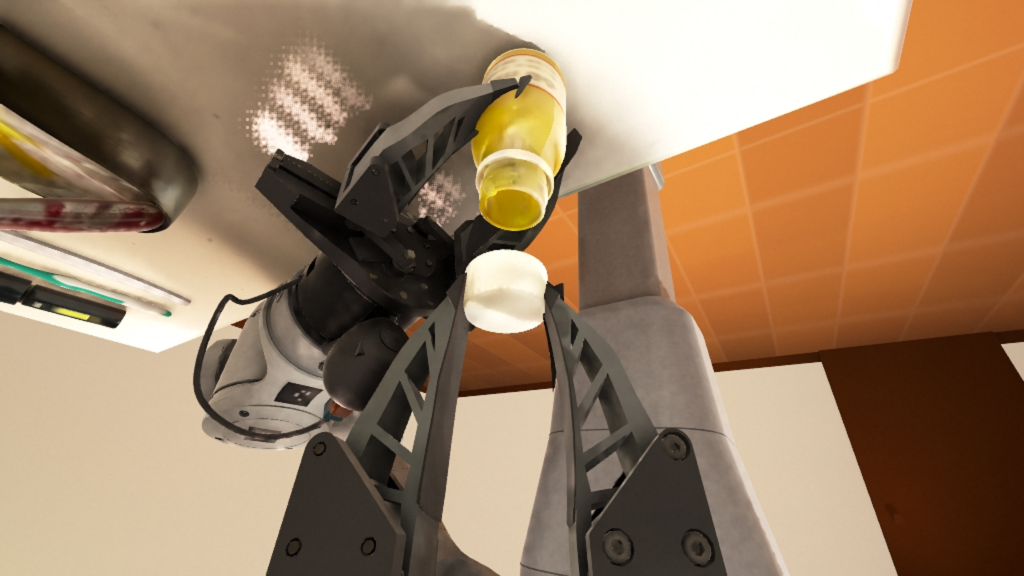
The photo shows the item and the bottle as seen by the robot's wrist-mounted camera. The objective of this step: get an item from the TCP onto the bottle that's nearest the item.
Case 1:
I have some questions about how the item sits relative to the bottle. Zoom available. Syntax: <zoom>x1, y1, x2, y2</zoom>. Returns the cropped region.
<zoom>440, 160, 640, 360</zoom>
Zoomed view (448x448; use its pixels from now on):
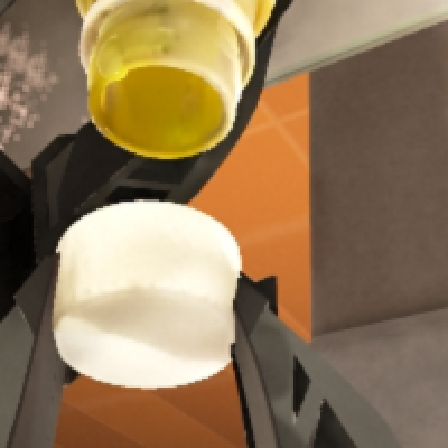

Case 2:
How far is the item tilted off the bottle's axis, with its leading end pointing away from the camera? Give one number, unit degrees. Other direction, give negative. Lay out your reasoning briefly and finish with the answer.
Leading end at [148, 261]
10 mm back along its center line: [147, 309]
If it were straight, that would be at [143, 312]
The difference has a component of 3.3 px nearer to the camera
At about 2.88 px/mm, that's 3.3 / 2.88 = 1.1 mm
Its rear end leans asin(1.1 / 10) = 6° that way, so its leading end points further from the camera
Final answer: 6

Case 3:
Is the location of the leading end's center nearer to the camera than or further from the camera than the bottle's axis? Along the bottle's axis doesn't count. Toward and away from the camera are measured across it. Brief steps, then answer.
Leading end at [148, 261], bottle at [157, 112]
Gap along the axis ≈ 23.7 mm
Pushed straight on, it lands at [159, 153]
Its miss has a component of 40.7 px further from the camera
Scale that way ≈ 3.67 px/mm
Offset = 40.7 / 3.67 = 11.1 mm
Final answer: further

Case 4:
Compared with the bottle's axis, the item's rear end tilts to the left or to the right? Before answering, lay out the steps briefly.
Leading end at [148, 261]
10 mm back along its center line: [147, 309]
If it were straight, that would be at [143, 312]
The difference has a component of 3.9 px to the right
At about 6.07 px/mm, that's 3.9 / 6.07 = 0.6 mm
Its rear end leans asin(0.6 / 10) = 3° that way, so its leading end points to the left
Final answer: right
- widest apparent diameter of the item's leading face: 183 px
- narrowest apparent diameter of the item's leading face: 113 px
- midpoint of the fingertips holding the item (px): [147, 259]
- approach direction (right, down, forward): [0.08, -0.86, 0.50]
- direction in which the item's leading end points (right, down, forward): [0.00, -0.80, 0.59]
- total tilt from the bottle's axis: 8°
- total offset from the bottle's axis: 11.2 mm
